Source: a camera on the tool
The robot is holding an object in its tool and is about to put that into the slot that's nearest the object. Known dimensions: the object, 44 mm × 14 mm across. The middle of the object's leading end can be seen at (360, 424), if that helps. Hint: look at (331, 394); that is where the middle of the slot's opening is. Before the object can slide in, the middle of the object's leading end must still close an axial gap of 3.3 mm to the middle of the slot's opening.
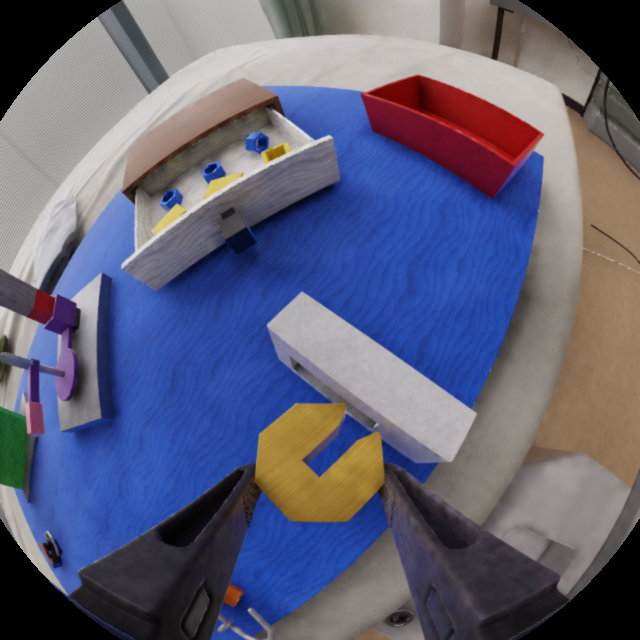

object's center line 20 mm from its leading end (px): (323, 460)
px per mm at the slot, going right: 2.4
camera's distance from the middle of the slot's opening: 10.9 cm
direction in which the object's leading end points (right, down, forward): [0.71, -0.54, 0.46]
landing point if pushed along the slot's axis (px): (365, 417)
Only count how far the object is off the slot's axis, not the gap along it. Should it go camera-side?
No.
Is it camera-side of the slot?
Yes.
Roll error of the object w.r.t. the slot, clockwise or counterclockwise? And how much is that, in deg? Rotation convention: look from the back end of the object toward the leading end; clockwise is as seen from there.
8° counterclockwise
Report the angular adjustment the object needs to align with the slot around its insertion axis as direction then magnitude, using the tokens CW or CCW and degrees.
CW 8
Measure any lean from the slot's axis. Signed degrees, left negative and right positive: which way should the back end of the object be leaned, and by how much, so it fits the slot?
+6°
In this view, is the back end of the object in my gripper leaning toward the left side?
Yes
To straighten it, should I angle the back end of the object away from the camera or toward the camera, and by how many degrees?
Away from the camera, 6 degrees
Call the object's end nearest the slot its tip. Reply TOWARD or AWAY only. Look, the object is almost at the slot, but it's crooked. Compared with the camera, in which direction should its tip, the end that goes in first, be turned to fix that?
TOWARD
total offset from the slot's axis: 17.1 mm
